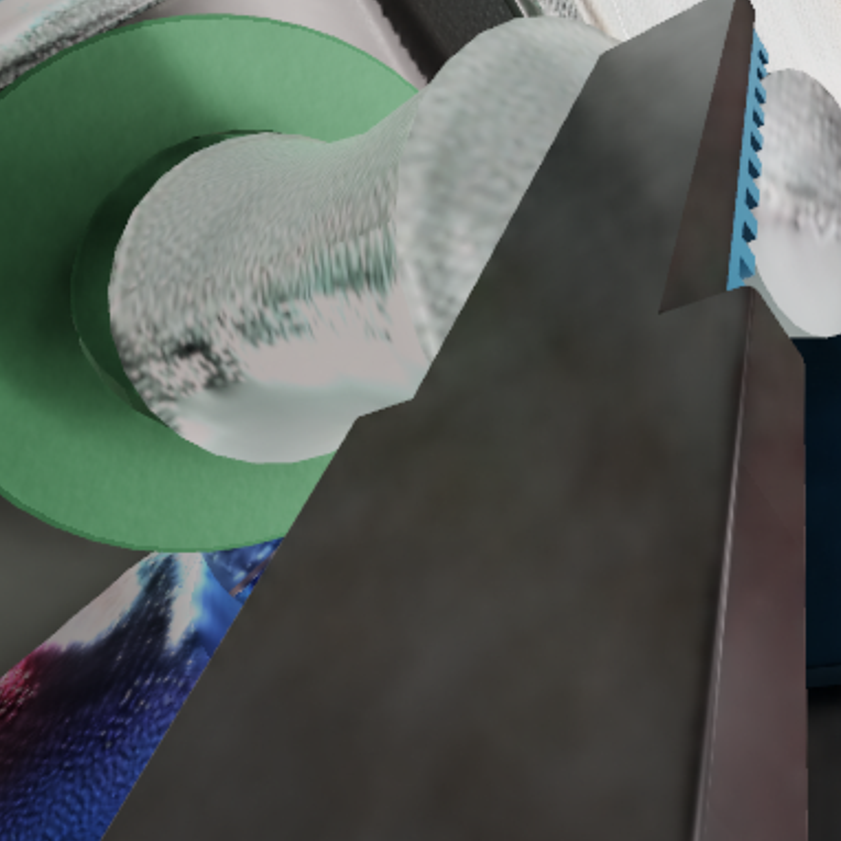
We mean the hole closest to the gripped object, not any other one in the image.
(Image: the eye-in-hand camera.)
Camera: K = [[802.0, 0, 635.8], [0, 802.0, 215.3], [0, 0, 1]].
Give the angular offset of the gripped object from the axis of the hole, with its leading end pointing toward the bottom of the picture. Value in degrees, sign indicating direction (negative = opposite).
10
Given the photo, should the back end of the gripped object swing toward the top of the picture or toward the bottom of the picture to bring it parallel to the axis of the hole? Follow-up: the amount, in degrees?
Down, 10°
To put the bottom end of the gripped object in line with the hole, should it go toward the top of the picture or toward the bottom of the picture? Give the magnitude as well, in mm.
Down, 0.8 mm
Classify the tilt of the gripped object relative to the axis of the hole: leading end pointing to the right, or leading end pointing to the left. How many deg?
Left, 12°
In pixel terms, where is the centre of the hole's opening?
(257, 283)
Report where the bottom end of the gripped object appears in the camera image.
(297, 293)
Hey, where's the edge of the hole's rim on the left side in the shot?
(69, 296)
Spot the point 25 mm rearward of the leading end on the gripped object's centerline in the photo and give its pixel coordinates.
(366, 280)
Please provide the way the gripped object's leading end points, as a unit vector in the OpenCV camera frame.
[-0.74, 0.15, 0.65]
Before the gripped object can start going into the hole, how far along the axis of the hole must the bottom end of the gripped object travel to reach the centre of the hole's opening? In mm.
Can't tell exactly from nearly end-on: probably 23 to 43 mm. A side view would help.
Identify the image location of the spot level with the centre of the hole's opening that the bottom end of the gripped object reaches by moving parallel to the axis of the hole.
(264, 279)
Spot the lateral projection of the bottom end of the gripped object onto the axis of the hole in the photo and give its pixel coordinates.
(289, 298)
